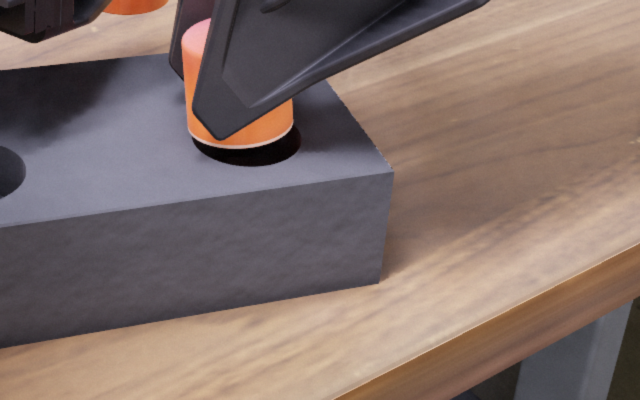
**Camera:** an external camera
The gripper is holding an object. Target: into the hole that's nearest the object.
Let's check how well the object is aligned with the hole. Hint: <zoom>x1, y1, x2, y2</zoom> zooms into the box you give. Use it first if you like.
<zoom>150, 30, 350, 230</zoom>
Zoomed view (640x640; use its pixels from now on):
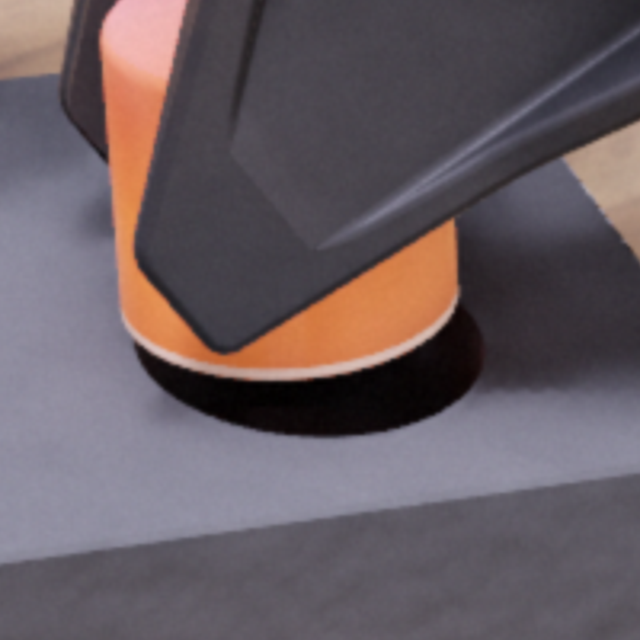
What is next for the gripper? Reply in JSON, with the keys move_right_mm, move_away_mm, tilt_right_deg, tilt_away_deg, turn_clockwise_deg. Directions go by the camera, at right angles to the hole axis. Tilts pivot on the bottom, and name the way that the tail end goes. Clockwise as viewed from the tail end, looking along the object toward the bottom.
{"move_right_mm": 1.8, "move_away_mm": -3.1, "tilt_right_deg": 6, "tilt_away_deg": -3, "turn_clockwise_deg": 0}
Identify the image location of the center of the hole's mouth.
(309, 340)
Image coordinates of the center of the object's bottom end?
(289, 299)
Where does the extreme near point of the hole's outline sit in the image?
(303, 436)
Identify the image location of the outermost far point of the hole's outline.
(314, 251)
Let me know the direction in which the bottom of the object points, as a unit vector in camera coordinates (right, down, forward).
[0.03, 0.85, 0.52]
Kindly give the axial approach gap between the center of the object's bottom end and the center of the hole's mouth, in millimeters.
2
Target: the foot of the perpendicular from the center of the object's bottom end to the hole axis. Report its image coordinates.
(310, 320)
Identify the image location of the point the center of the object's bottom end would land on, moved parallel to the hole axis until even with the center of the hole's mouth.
(288, 319)
